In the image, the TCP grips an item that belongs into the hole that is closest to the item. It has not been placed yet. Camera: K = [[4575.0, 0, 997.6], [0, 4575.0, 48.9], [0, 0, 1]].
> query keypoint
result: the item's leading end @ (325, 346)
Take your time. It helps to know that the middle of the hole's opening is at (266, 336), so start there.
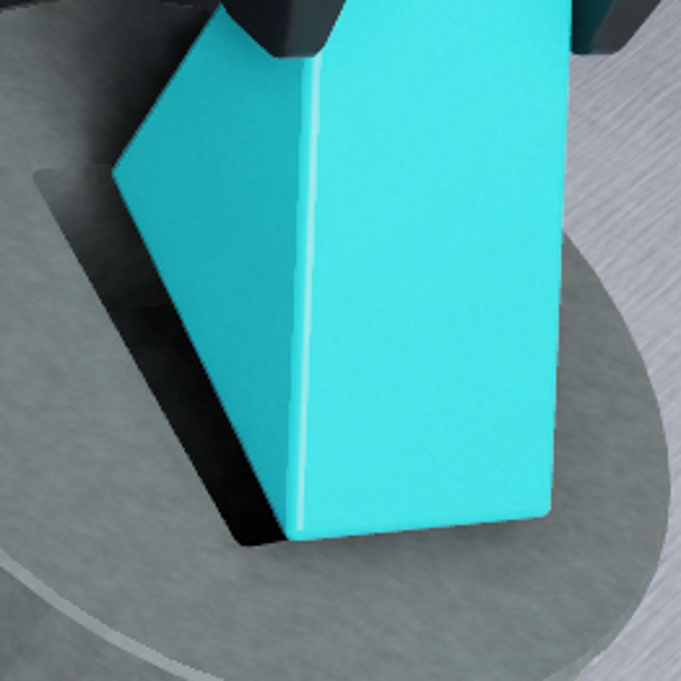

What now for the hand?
Roll the item 4 degrees counterclockwise, as seen from its back end. Move the item 5 mm left. Then push it straight in.
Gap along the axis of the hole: 3 mm
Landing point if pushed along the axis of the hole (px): (310, 368)
